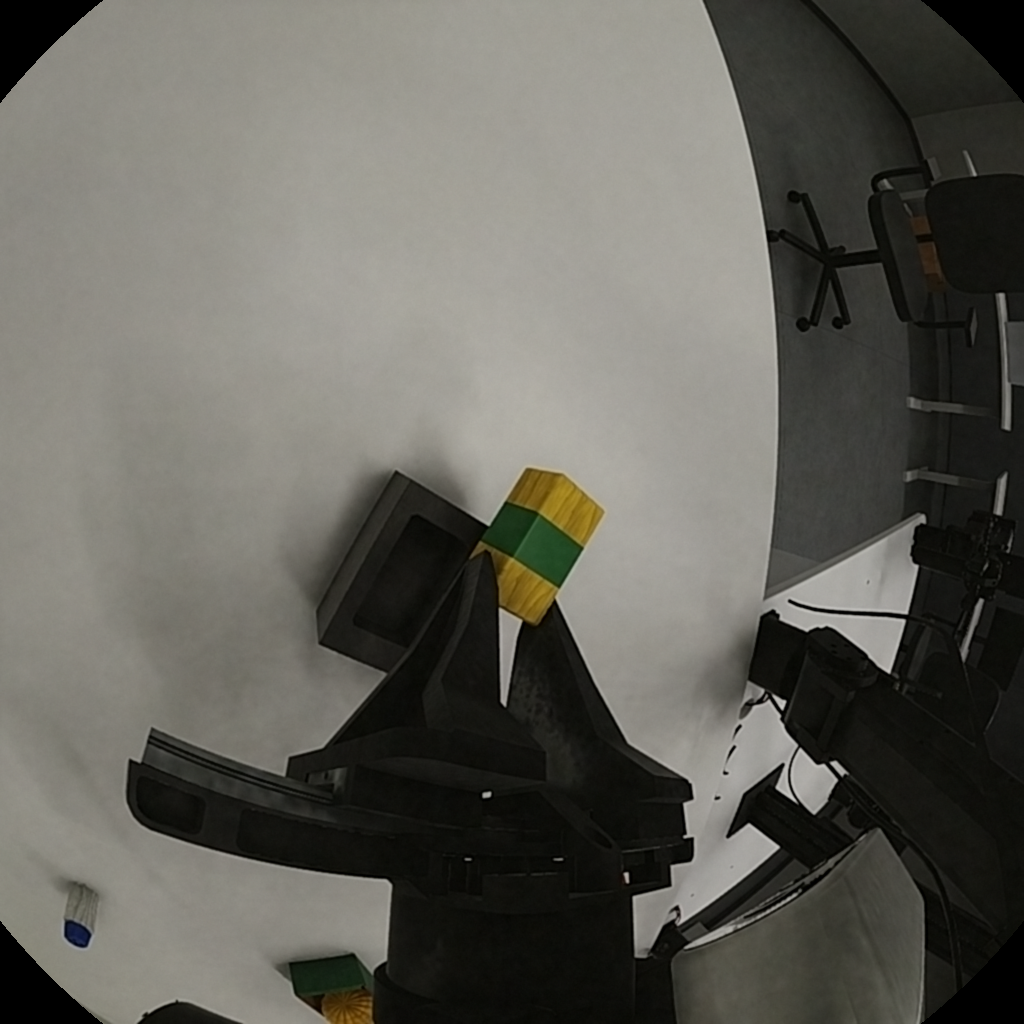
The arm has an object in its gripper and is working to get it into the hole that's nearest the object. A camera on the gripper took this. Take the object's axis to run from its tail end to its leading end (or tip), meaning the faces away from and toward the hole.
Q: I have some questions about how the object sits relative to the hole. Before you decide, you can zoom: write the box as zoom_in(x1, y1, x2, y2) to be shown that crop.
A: zoom_in(290, 370, 730, 810)
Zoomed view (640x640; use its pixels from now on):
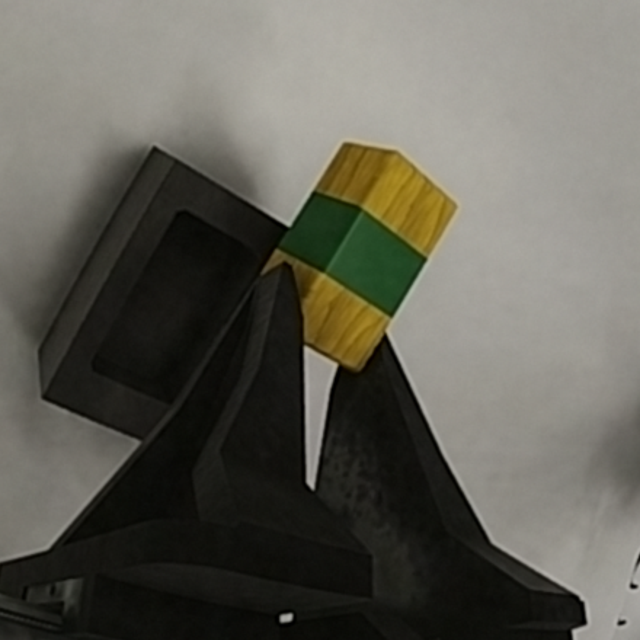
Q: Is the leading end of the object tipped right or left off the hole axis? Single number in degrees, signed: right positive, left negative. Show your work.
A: Leading end at (327, 243)
20 mm back along its center line: (374, 264)
If it were straight, that would be at (366, 265)
The difference has a component of 7.7 px right
At about 4.05 px/mm, that's 7.7 / 4.05 = 1.9 mm
Its tail end leans asin(1.9 / 20) = 5° that way, so its leading end points left
Final answer: -5
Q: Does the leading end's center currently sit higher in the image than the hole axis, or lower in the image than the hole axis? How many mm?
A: Higher, 16.5 mm
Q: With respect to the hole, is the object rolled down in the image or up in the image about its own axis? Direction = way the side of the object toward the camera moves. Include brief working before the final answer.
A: Across its leading end, its midline runs from (278, 323) to (376, 165)
Matched to the hole, that would run from (281, 325) to (372, 162)
So it's rolled about 3° up in the image
Final answer: Up
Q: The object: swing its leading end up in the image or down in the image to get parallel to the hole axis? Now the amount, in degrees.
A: 0°
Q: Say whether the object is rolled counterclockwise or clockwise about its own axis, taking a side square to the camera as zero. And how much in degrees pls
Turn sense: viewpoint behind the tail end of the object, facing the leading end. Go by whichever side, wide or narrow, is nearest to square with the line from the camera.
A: Clockwise, 9°
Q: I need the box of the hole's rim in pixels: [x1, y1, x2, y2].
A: [87, 206, 264, 407]
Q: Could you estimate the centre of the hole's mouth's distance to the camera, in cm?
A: 16.5 cm
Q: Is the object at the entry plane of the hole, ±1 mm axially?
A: No
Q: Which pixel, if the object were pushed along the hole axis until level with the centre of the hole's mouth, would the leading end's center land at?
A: (309, 233)
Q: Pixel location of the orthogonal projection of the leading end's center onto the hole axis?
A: (186, 328)
